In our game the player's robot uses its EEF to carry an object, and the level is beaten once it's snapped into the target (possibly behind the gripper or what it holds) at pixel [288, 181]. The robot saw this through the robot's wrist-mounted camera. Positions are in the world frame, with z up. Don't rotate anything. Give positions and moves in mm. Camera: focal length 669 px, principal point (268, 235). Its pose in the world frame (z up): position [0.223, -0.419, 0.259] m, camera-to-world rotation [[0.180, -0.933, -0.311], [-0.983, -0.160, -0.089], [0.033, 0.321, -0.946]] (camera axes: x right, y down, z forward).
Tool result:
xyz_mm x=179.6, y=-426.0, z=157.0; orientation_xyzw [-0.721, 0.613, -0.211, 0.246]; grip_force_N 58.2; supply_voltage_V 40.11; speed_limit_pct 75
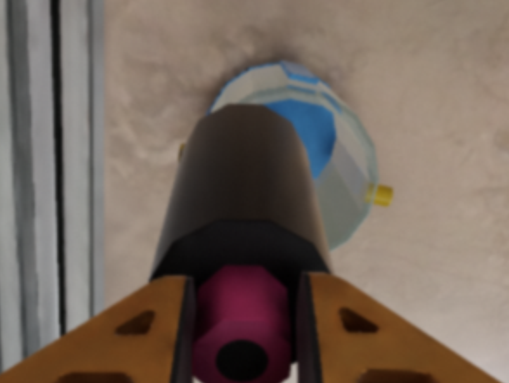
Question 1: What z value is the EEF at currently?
157.0

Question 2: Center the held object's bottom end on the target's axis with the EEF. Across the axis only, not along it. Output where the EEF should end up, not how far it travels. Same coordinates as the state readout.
x=174.4, y=-439.3, z=157.0

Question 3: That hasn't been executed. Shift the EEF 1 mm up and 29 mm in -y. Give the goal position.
x=179.6, y=-455.0, z=158.0
